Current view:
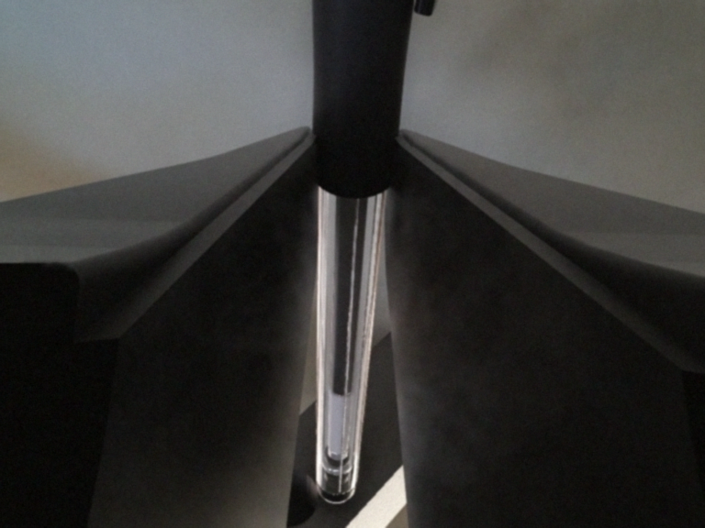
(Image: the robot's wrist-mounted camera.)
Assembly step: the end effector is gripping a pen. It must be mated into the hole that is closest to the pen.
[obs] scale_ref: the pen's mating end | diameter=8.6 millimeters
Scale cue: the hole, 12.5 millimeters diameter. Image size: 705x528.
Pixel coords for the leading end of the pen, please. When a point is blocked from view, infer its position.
(336, 487)

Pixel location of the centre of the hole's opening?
(288, 497)

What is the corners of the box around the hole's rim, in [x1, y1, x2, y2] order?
[258, 469, 317, 526]

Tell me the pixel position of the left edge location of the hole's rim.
(258, 496)

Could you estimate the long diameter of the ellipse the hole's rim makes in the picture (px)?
60 px

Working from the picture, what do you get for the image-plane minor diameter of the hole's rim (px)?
57 px

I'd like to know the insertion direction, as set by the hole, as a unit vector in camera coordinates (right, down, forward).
[-0.06, 0.65, 0.75]

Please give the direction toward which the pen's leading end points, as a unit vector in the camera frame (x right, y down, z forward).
[-0.04, 0.72, 0.69]

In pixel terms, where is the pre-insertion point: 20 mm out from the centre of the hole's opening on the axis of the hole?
(286, 455)

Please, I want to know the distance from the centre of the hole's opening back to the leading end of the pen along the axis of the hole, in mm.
1.8 mm

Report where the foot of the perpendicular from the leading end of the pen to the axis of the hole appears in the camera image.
(288, 493)

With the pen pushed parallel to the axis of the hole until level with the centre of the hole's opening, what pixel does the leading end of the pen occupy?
(335, 490)

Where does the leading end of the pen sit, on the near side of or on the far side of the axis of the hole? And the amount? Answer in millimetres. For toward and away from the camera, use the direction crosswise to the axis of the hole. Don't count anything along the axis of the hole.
Far side, 1.5 mm

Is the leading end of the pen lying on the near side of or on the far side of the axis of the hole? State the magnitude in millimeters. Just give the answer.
Far side, 1.5 mm

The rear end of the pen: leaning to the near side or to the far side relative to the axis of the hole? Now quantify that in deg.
Far side, 5°

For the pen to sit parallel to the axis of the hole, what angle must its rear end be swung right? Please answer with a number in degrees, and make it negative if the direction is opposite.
1

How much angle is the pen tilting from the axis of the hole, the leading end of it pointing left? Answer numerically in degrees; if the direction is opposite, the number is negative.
-1

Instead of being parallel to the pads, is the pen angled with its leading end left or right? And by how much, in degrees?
Left, 1°
